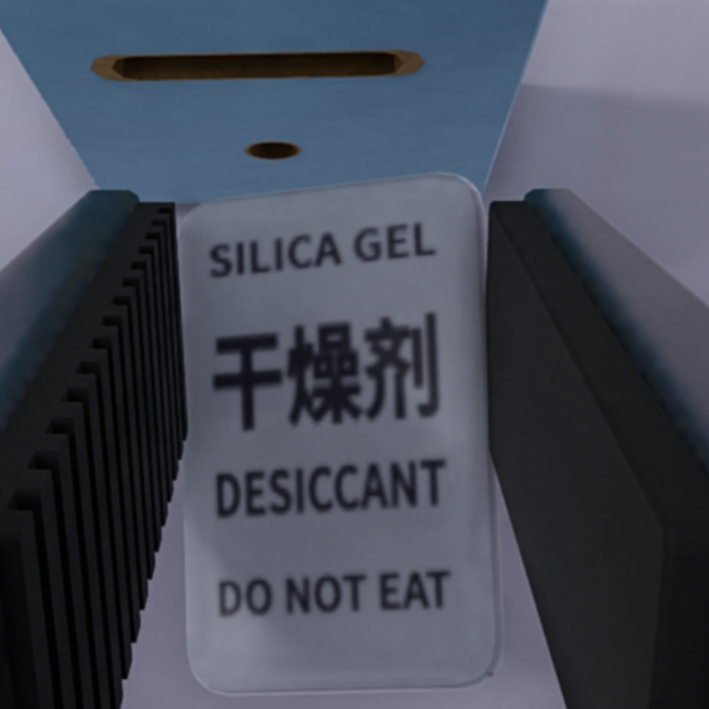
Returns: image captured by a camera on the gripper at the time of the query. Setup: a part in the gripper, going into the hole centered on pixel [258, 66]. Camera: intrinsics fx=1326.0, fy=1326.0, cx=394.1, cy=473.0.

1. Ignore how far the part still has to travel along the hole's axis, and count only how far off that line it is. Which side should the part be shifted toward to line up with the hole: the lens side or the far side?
the far side
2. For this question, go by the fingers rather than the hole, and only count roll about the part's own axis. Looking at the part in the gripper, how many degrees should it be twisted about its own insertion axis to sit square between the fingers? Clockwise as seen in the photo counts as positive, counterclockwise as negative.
17°
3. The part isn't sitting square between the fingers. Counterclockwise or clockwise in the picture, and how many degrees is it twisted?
Counterclockwise, 17°
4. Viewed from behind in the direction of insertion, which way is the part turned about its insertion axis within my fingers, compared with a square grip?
Anticlockwise
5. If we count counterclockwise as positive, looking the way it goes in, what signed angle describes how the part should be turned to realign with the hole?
-16°
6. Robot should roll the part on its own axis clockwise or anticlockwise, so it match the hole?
clockwise
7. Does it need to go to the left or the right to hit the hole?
left
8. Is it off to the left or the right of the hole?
right
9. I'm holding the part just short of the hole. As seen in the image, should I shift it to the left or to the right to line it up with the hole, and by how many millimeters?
To the left, 6.2 mm
